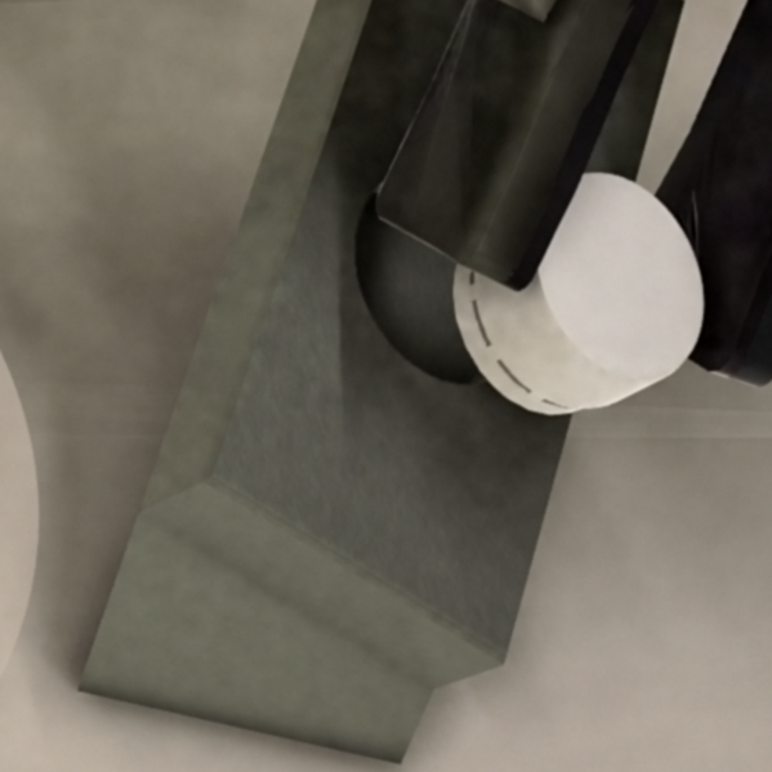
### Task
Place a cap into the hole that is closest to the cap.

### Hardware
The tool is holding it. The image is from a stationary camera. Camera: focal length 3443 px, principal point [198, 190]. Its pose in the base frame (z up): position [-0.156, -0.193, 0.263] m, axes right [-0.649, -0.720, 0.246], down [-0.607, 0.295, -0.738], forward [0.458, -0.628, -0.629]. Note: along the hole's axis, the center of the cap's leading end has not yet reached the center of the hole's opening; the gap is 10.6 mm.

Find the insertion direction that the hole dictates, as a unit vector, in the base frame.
[0.51, 0.00, -0.86]
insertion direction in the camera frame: [-0.55, 0.32, 0.77]
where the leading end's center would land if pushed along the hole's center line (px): [470, 345]
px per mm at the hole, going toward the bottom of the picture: 9.8
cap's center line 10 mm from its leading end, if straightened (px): [598, 284]
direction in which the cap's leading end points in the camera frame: [-0.55, 0.31, 0.77]
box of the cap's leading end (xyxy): [452, 216, 614, 415]
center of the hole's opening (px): [447, 274]
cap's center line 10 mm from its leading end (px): [599, 285]
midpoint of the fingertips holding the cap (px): [560, 297]
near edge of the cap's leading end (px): [465, 349]
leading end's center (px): [534, 315]
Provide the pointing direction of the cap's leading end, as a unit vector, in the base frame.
[0.52, 0.00, -0.85]
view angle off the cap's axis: 43 deg
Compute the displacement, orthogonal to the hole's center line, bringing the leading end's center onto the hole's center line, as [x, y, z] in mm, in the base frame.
[6.4, -1.3, 3.9]
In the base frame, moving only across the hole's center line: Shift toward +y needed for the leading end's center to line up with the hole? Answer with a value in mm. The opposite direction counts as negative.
-1.3
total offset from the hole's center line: 7.6 mm
